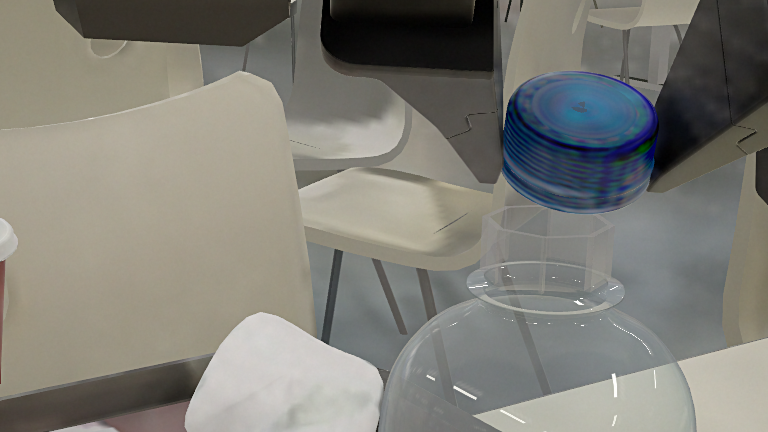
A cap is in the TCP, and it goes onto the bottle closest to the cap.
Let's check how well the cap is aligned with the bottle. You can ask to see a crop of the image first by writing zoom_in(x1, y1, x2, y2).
zoom_in(468, 60, 768, 360)
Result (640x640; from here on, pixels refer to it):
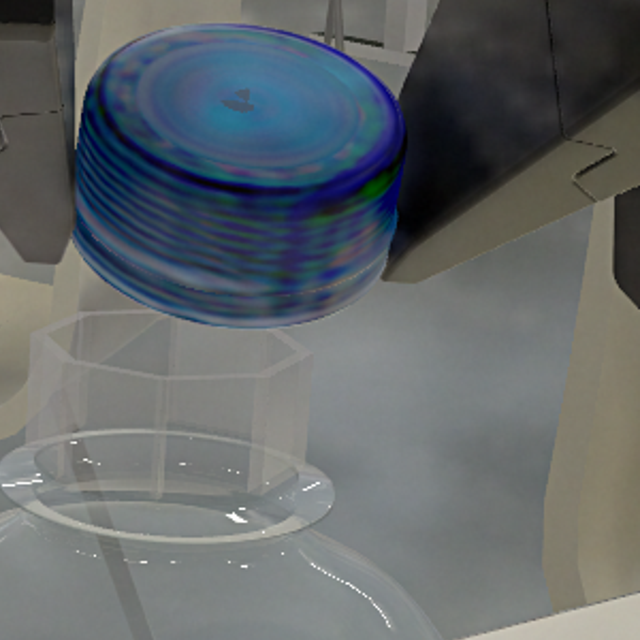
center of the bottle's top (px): (170, 342)
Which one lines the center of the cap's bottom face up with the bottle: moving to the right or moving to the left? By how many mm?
left, 4.7 mm
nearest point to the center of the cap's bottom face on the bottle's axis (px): (176, 250)
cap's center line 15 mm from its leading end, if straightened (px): (235, 84)
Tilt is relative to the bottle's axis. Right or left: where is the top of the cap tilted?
right
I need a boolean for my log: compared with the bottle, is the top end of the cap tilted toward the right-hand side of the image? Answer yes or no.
yes
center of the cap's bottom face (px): (225, 231)
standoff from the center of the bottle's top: 9.4 mm
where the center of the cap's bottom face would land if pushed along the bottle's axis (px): (219, 322)
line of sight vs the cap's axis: 54°
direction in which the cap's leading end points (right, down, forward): [-0.05, 0.78, 0.62]
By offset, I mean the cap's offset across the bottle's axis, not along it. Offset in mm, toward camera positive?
-9.4 mm
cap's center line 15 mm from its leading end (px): (246, 108)
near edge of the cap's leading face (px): (214, 329)
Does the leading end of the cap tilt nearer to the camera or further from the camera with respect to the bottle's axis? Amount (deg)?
further, 23°
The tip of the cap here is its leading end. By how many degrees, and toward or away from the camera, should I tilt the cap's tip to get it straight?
23 degrees, toward the camera.
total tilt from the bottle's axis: 24°
